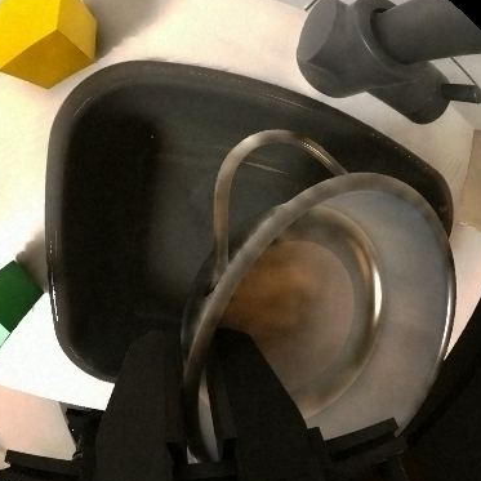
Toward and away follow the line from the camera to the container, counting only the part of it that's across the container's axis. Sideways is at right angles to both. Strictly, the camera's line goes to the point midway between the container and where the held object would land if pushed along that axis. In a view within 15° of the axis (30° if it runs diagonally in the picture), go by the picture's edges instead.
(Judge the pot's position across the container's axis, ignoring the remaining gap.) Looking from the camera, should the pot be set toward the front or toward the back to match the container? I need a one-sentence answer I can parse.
It should be set toward the front.
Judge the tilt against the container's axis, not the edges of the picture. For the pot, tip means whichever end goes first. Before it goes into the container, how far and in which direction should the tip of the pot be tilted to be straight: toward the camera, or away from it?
7° toward the camera
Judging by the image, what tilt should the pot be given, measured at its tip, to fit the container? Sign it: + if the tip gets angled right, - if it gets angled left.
16°
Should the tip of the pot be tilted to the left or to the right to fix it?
The tip should be tilted to the right.
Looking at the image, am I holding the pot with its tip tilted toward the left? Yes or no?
Yes
